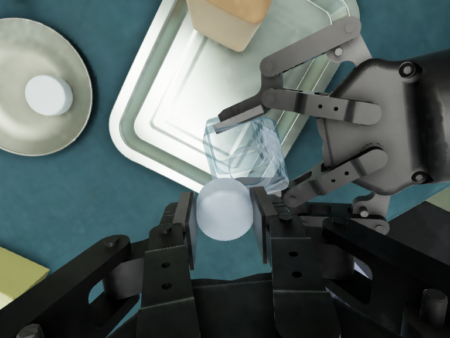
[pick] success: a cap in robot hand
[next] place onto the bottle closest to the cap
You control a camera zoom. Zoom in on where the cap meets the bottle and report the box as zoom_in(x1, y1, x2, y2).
zoom_in(120, 80, 280, 240)
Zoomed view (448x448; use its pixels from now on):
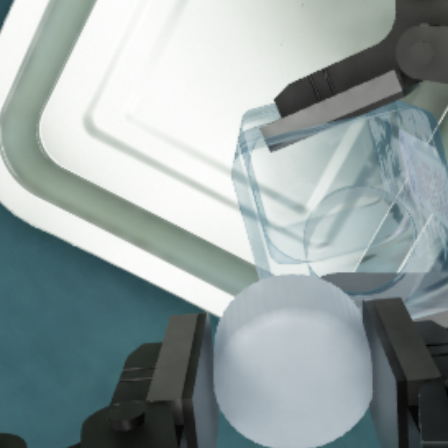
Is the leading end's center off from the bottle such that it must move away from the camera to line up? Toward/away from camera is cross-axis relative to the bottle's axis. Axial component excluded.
No
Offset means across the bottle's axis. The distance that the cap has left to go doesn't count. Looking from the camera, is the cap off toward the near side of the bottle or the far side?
Far side
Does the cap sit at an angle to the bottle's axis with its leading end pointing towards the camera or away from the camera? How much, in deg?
Towards, 9°
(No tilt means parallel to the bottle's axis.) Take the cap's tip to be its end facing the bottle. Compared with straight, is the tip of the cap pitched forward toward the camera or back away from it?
The tip is pitched forward toward the camera.
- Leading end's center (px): [291, 342]
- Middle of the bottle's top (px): [357, 237]
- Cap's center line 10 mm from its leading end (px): [293, 368]
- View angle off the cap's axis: 28°
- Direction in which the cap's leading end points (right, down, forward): [-0.05, -0.37, 0.93]
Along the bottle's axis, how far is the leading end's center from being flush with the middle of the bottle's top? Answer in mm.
Unclear when looking along the axis: roughly 11 to 30 mm. A side view would settle it.
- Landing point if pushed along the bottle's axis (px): [286, 306]
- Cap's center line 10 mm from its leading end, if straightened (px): [293, 361]
